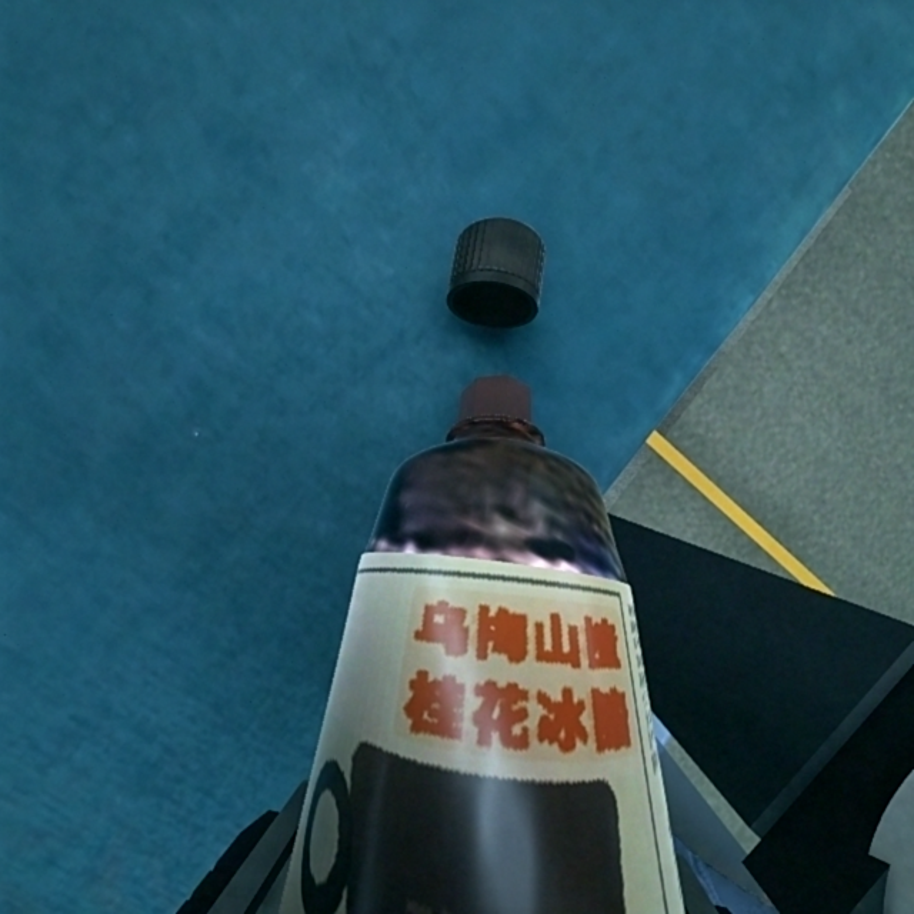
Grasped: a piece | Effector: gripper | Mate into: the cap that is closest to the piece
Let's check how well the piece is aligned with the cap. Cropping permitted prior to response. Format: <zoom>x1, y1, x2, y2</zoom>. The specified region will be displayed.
<zoom>210, 190, 740, 720</zoom>
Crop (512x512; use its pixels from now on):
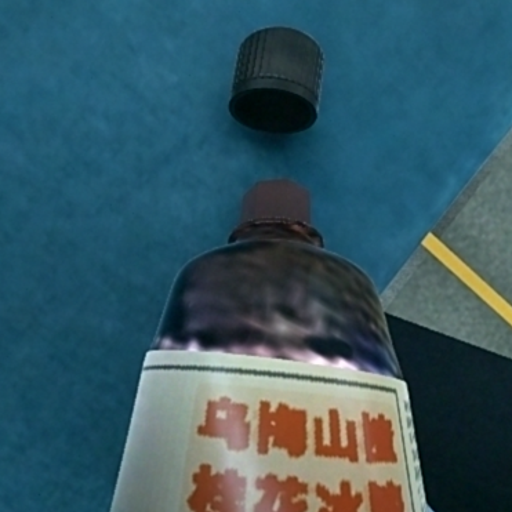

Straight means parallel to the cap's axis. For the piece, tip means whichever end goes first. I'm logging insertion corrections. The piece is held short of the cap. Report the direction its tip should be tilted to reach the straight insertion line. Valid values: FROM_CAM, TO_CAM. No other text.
TO_CAM

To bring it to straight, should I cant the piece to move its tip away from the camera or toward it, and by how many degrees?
Tip toward the camera, 27°

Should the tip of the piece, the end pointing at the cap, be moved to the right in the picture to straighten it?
Yes

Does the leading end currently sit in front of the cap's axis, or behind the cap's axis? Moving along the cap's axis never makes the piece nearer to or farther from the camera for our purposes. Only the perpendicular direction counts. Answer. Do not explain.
behind

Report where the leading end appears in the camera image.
x=276, y=202

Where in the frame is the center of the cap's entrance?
x=272, y=114

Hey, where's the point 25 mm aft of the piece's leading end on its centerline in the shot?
x=274, y=263

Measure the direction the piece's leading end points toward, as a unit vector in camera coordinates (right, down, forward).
[0.09, -0.88, 0.46]

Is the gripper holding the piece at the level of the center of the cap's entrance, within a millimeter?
no

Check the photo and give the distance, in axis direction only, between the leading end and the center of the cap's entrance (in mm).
29.1

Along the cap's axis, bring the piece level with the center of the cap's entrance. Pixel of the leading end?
x=288, y=123

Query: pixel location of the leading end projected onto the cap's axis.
x=259, y=196

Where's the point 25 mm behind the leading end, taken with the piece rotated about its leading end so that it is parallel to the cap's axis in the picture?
x=266, y=270
